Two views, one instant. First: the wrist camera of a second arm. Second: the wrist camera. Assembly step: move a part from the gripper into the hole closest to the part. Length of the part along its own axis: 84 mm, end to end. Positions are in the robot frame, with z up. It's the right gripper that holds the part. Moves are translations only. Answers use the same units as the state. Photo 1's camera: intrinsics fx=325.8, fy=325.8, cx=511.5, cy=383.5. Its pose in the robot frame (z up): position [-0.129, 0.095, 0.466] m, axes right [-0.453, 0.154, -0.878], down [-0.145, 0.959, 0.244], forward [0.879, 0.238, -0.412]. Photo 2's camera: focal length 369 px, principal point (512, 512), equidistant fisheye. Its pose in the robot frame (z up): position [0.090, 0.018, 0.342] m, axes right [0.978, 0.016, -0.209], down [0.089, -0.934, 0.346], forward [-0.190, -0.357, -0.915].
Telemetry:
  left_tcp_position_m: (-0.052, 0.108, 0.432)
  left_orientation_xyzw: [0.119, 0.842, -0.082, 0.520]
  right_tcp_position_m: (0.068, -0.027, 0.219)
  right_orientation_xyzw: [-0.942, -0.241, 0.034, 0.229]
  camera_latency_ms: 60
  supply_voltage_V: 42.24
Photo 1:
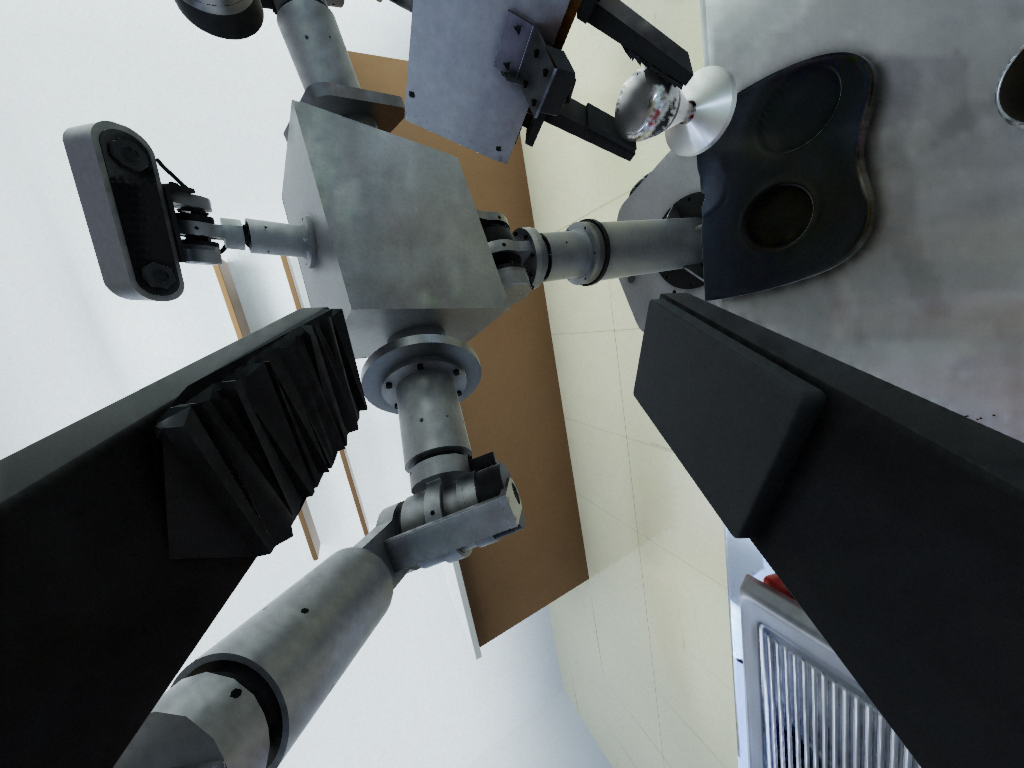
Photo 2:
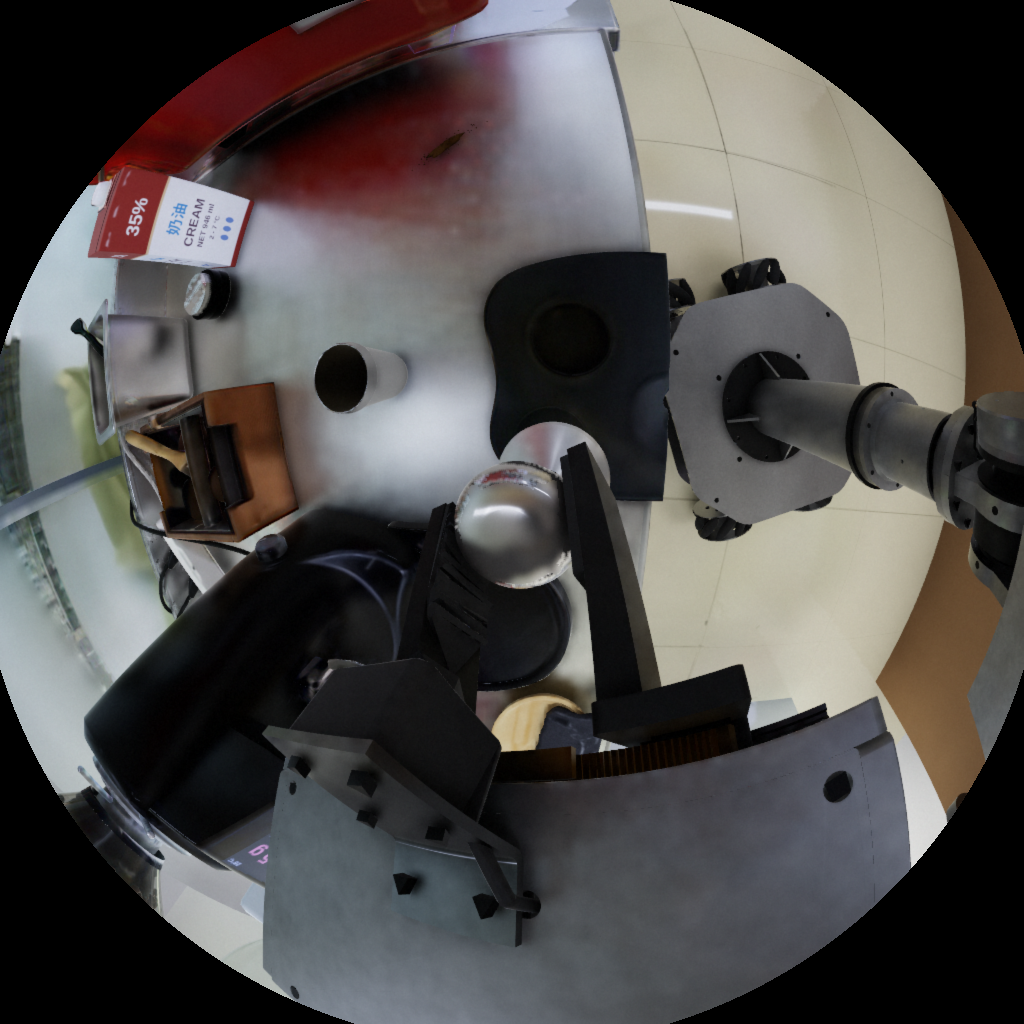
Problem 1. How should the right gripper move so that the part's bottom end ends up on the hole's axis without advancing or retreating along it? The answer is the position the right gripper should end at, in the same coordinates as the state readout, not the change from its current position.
(0.054, -0.032, 0.219)
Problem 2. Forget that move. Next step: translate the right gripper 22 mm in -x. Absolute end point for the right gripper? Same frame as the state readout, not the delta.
(0.046, -0.027, 0.219)
